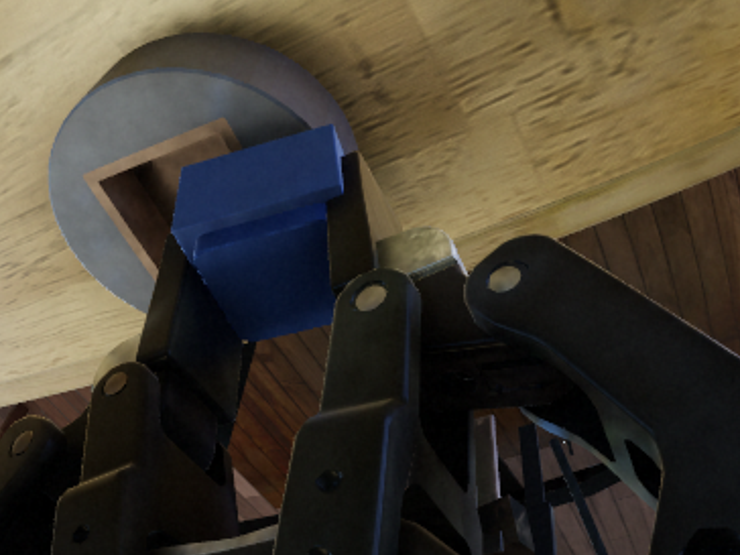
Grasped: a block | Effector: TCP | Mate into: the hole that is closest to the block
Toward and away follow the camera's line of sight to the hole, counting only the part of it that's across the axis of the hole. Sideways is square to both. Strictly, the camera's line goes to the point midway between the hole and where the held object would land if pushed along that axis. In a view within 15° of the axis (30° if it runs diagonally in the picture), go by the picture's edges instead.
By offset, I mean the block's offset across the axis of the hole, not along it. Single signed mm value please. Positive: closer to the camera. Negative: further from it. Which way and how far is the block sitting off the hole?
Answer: 15.9

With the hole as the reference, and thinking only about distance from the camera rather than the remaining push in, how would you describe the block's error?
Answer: Closer to the camera than the target

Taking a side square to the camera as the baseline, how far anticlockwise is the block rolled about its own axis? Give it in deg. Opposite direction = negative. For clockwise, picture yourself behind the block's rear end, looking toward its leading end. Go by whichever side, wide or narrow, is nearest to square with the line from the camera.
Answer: 18

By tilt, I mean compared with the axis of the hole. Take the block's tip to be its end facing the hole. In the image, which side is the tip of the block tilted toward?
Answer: Left

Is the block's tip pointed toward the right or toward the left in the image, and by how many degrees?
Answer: Toward the left, 12°

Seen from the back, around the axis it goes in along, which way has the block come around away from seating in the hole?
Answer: Clockwise

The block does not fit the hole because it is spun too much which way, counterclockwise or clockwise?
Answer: clockwise
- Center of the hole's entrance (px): [193, 217]
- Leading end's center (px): [281, 204]
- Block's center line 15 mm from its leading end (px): [282, 254]
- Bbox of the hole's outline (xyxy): [97, 132, 290, 289]
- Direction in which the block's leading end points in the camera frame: [-0.04, -0.57, 0.82]
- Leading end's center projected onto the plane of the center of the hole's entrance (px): [285, 191]
